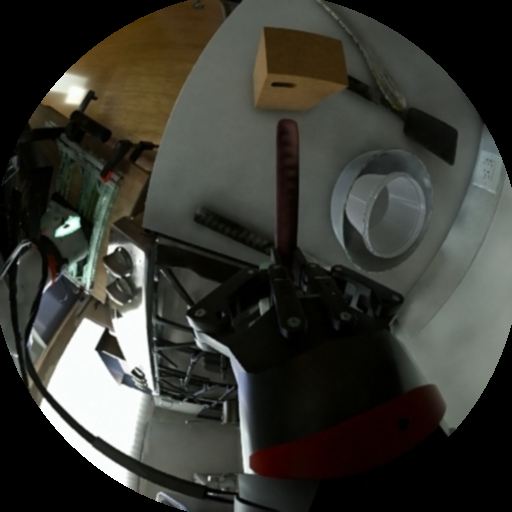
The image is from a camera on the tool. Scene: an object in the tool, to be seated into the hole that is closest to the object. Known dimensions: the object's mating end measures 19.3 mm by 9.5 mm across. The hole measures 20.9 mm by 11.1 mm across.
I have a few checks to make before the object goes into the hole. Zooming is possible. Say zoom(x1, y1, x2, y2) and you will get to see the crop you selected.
zoom(210, 50, 350, 190)
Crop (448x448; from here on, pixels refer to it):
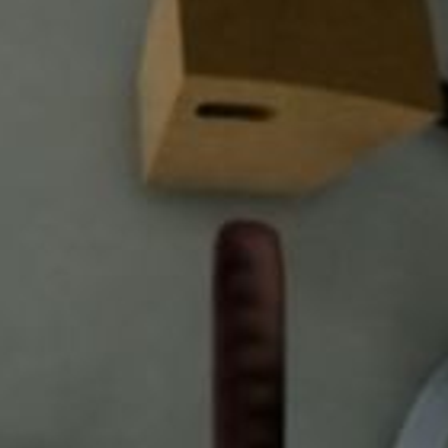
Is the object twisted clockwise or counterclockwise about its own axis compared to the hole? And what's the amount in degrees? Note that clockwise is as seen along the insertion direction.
2° counterclockwise
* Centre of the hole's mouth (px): x=236, y=112
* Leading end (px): x=244, y=222
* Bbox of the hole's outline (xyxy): [195, 103, 278, 120]
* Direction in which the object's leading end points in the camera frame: [-0.04, -0.90, -0.43]
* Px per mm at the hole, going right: 3.9
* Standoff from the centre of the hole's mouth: 33.2 mm
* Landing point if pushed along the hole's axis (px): x=238, y=112
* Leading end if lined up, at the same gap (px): x=243, y=222
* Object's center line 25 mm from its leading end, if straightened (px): x=247, y=312
